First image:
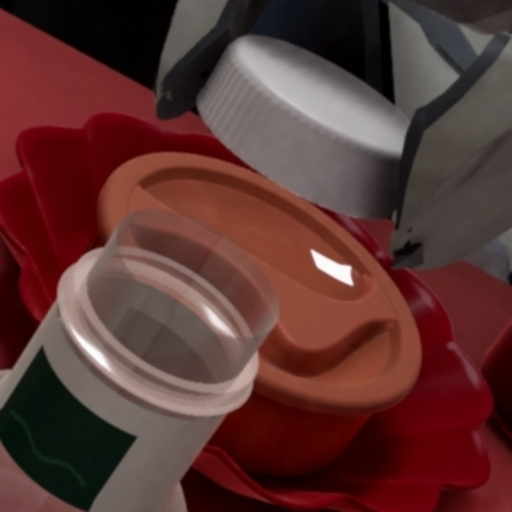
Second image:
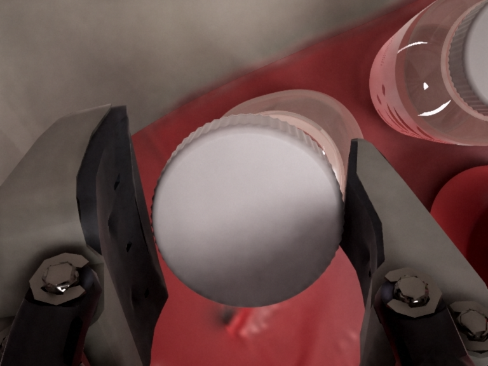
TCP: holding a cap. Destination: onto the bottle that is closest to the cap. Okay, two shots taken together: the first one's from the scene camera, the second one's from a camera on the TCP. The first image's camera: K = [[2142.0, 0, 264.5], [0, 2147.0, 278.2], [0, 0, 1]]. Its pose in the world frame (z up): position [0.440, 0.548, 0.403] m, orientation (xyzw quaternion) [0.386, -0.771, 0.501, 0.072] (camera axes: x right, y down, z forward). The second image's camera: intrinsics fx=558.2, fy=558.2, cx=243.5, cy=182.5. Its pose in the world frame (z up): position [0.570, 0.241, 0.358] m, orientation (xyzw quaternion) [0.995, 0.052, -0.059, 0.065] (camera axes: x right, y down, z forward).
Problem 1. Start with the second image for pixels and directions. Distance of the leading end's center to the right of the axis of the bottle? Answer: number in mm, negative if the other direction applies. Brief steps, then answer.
Leading end at (248, 203), bottle at (274, 180)
Gap along the axis ≈ 44.2 mm
Pushed straight on, it lands at (265, 180)
Its miss has a component of 9.5 px left
Scale that way ≈ 3.26 px/mm
Offset = 9.5 / 3.26 = 2.9 mm
=> -2.9
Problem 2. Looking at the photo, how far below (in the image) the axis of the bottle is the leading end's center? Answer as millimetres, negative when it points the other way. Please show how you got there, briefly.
Leading end at (248, 203), bottle at (274, 180)
Gap along the axis ≈ 44.2 mm
Pushed straight on, it lands at (265, 180)
Its miss has a component of 0.6 px toward the top of the picture
Scale that way ≈ 3.24 px/mm
Offset = 0.6 / 3.24 = 0.2 mm
=> -0.2
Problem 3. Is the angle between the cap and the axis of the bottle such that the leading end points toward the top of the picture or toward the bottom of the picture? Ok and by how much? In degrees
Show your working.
Leading end at (248, 203)
10 mm back along its center line: (247, 217)
If it were straight, that would be at (242, 210)
The difference has a component of 6.4 px toward the bottom of the picture
At about 4.67 px/mm, that's 6.4 / 4.67 = 1.4 mm
Its tail end leans asin(1.4 / 10) = 8° that way, so its leading end points toward the top of the picture
=> up, 8°
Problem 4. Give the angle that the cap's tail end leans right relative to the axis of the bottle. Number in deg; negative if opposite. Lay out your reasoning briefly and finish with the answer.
Leading end at (248, 203)
10 mm back along its center line: (247, 217)
If it were straight, that would be at (242, 210)
The difference has a component of 4.3 px right
At about 4.7 px/mm, that's 4.3 / 4.7 = 0.9 mm
Its tail end leans asin(0.9 / 10) = 5° that way, so its leading end points left
=> 5
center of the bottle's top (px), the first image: (168, 317)
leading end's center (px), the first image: (295, 155)
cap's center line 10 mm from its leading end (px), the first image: (322, 109)
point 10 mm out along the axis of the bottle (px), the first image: (193, 280)
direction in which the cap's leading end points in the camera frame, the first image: [-0.48, 0.80, 0.35]
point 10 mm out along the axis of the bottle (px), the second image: (272, 185)
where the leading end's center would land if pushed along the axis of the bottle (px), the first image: (178, 327)
